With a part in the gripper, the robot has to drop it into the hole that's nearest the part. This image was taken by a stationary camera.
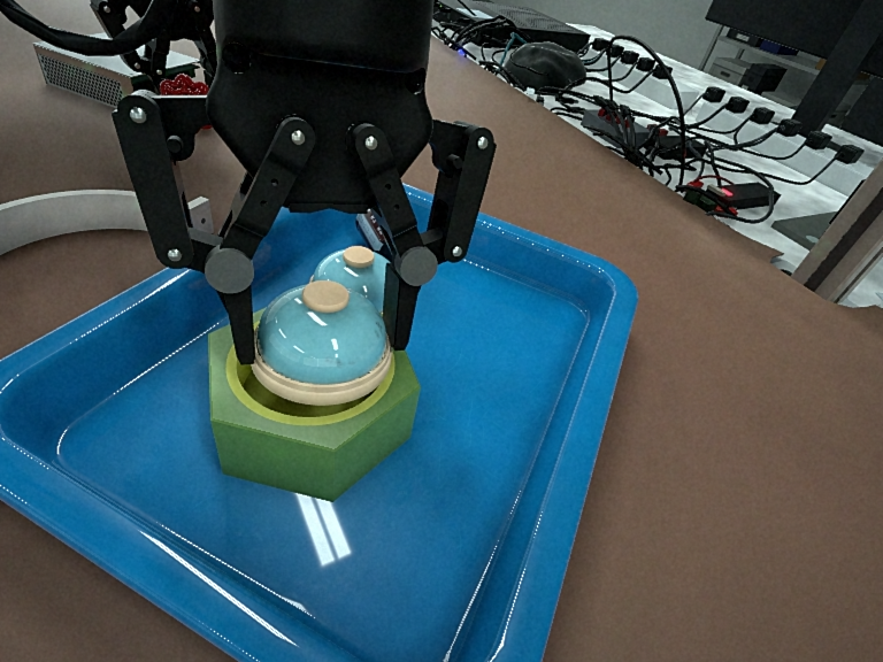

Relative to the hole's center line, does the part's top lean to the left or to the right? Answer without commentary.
right

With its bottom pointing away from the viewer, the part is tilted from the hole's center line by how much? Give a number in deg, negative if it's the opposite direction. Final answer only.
-3

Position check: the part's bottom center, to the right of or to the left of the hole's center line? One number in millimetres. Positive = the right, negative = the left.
4.2

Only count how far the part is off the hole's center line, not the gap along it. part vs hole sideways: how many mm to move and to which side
4.2 mm, left

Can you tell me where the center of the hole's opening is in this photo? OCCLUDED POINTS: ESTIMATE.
[313, 359]

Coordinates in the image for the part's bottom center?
[322, 356]

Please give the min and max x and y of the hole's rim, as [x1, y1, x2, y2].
[236, 312, 385, 417]

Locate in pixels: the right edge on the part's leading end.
[389, 357]

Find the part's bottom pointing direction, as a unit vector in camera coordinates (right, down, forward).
[-0.19, 0.78, 0.60]

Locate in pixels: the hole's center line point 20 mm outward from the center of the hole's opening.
[313, 329]

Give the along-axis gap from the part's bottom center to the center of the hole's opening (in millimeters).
2.4

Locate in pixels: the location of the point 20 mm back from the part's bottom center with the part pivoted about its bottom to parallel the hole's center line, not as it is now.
[322, 327]
